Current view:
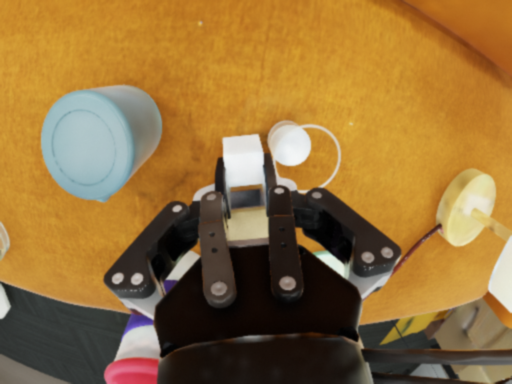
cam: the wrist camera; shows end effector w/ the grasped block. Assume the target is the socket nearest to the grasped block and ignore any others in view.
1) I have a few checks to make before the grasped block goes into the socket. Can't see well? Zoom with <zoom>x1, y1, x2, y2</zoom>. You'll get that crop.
<zoom>180, 100, 310, 230</zoom>
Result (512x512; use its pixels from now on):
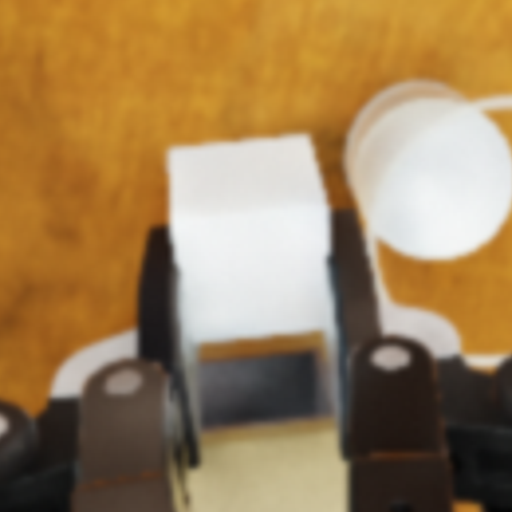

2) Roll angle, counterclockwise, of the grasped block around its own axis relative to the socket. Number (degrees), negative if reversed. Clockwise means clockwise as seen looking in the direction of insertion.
-1

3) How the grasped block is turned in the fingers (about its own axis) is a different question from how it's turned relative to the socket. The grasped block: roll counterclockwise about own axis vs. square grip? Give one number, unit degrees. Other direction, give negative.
2

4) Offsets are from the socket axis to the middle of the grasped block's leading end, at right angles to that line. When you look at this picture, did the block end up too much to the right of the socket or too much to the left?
right

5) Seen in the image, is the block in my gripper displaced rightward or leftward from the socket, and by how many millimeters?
Rightward, 2 mm

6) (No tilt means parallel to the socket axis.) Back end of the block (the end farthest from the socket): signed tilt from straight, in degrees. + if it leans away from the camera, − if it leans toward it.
-14°

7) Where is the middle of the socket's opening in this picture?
[253, 388]

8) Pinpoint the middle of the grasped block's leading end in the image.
[254, 295]

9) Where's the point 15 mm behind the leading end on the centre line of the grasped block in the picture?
[247, 222]

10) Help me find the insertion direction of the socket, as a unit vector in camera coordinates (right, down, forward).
[0.06, 0.89, 0.44]

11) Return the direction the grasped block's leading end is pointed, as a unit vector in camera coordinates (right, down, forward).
[0.04, 0.77, 0.64]

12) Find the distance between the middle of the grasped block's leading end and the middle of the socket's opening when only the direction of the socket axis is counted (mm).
20

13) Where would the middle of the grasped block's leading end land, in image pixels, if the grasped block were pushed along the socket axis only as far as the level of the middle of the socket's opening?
[262, 396]

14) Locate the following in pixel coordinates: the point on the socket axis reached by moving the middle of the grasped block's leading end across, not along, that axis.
[244, 288]
